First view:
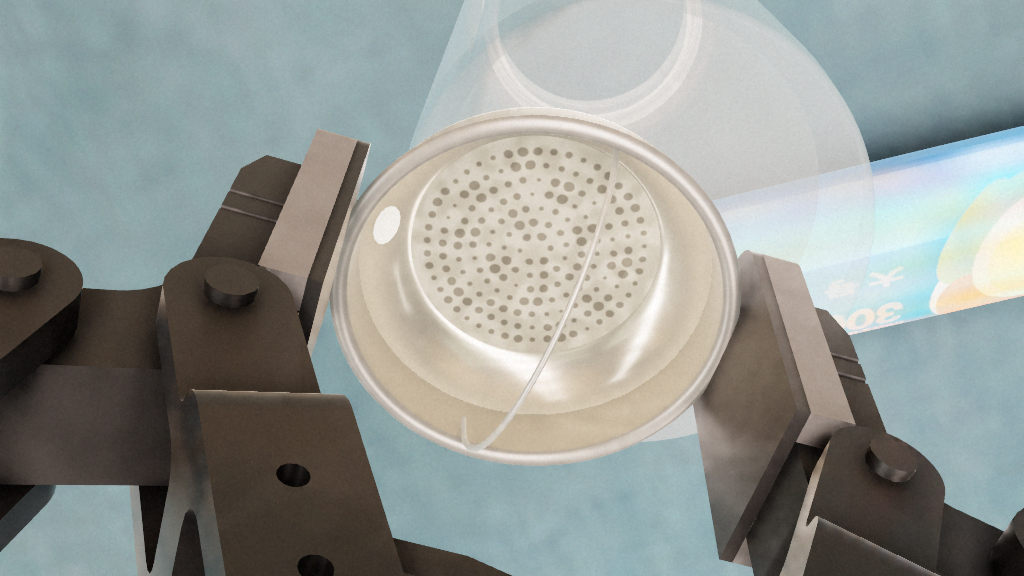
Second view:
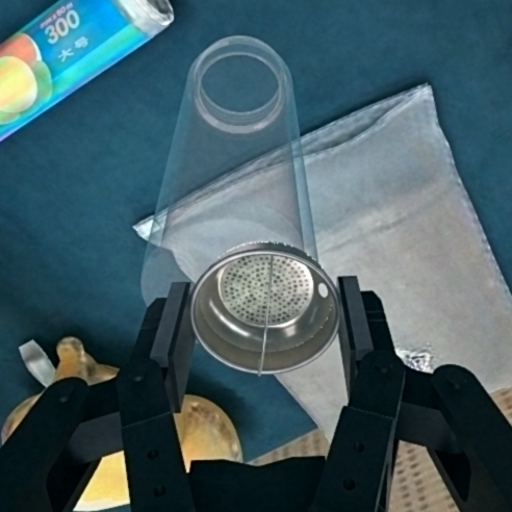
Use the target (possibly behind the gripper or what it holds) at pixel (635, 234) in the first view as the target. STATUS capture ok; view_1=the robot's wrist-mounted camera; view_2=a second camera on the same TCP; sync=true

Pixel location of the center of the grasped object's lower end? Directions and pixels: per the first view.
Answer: (535, 248)
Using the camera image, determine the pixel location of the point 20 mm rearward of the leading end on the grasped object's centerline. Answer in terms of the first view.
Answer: (533, 329)
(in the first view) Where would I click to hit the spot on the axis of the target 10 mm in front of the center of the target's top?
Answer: (640, 259)
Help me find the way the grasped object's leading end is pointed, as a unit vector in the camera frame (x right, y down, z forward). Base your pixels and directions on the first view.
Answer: [0.03, -0.52, 0.85]
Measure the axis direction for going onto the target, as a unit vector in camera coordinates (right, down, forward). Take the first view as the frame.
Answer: [0.02, -0.38, 0.93]
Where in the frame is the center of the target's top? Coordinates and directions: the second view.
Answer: (231, 288)
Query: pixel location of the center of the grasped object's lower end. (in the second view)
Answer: (266, 287)
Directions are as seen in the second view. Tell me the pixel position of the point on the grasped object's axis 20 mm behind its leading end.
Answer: (264, 325)
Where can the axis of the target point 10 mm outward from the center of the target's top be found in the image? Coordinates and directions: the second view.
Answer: (230, 309)
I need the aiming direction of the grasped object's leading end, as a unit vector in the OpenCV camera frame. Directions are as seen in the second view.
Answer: [0.00, -0.37, 0.93]
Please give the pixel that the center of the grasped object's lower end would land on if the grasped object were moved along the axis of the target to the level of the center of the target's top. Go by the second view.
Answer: (266, 277)
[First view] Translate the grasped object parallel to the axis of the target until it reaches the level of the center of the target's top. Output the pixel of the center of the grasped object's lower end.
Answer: (535, 236)
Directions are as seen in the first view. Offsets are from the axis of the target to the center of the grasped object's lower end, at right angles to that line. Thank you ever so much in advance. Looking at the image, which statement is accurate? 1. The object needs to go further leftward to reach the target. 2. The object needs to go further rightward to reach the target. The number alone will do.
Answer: 2
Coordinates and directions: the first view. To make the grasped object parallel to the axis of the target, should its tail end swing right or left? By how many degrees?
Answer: 1.1° right
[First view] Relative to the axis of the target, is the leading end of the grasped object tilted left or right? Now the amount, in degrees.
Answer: 1.1° right
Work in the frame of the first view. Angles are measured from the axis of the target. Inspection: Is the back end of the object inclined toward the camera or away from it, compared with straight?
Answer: The back end is inclined 9.1° away from the camera.
